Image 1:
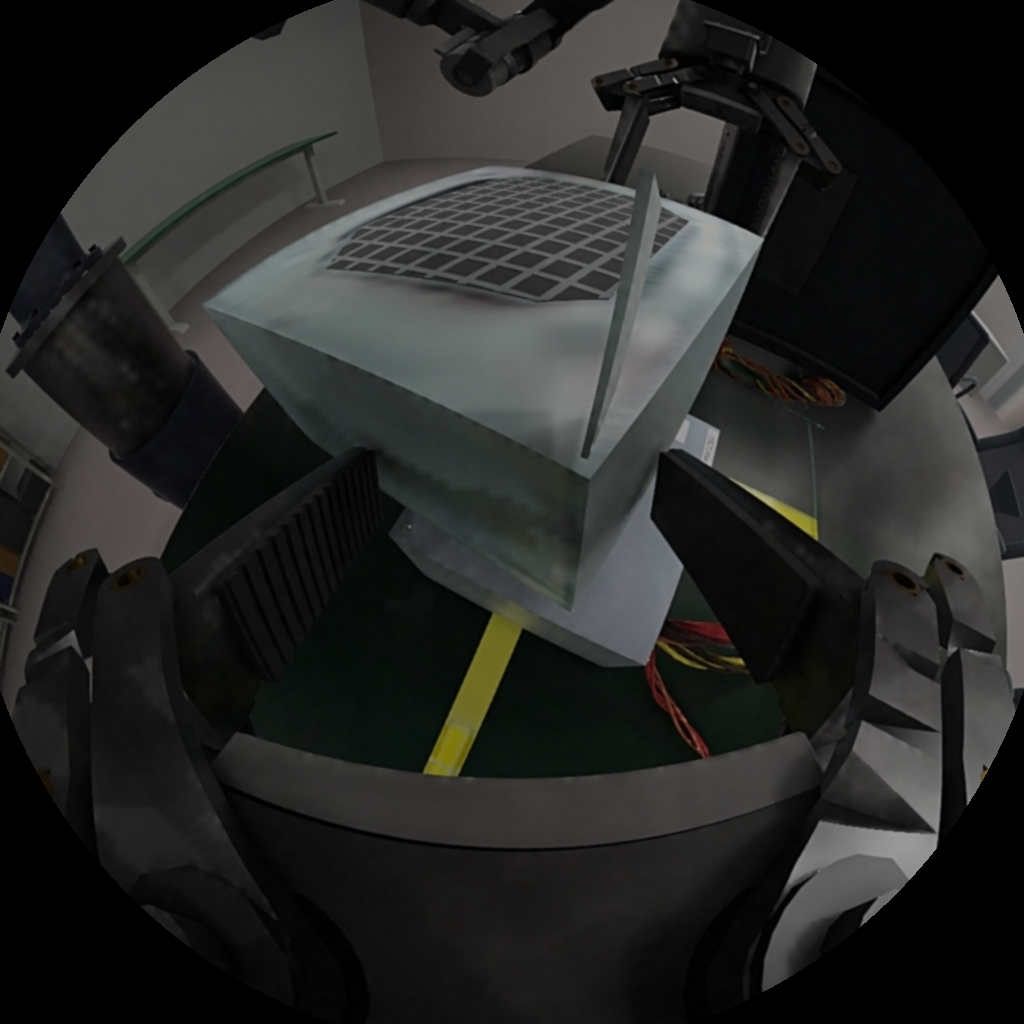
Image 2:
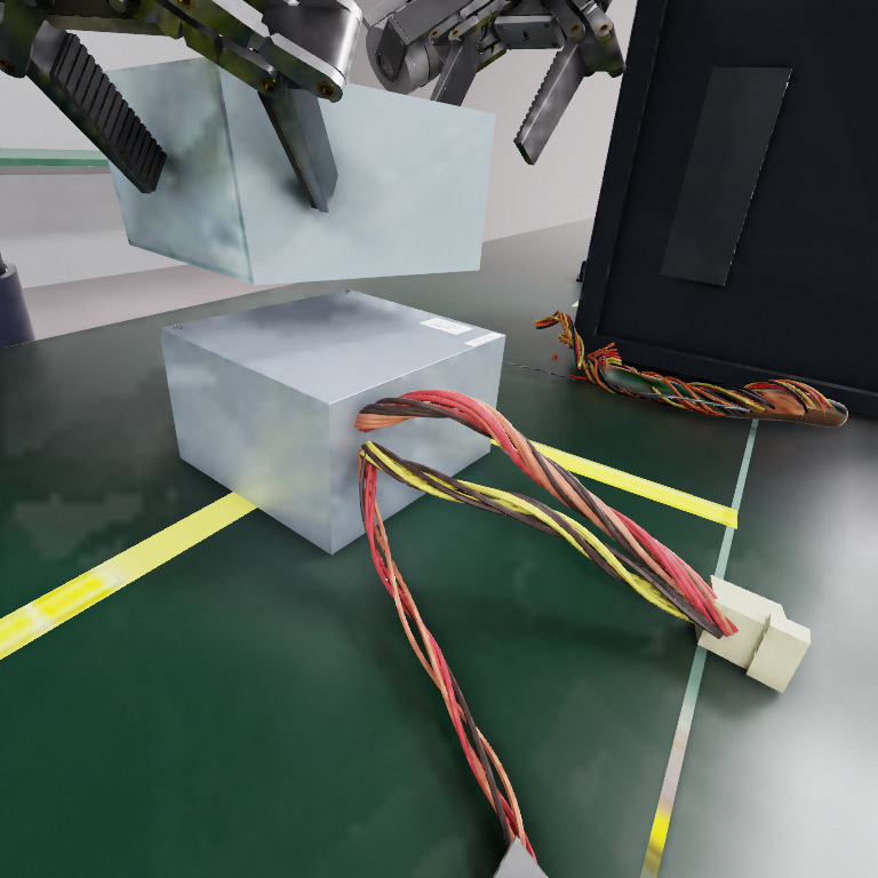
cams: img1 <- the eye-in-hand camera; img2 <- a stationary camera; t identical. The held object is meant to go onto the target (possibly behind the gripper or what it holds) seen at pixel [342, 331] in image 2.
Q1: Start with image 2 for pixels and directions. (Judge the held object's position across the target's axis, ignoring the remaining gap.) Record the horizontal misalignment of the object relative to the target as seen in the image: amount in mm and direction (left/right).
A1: 19.6 mm left
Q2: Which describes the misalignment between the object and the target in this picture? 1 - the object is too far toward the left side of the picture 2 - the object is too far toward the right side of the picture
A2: 1
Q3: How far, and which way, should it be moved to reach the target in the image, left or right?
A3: 19.6 mm right
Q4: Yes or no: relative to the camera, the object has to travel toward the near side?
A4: Yes
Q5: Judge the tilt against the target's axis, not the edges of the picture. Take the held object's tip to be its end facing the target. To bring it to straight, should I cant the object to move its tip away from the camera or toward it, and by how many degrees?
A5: Tip away from the camera, 3.8°
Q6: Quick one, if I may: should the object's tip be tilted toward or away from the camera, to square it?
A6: Away
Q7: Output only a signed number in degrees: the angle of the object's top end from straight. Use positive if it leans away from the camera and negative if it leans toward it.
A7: 3.8
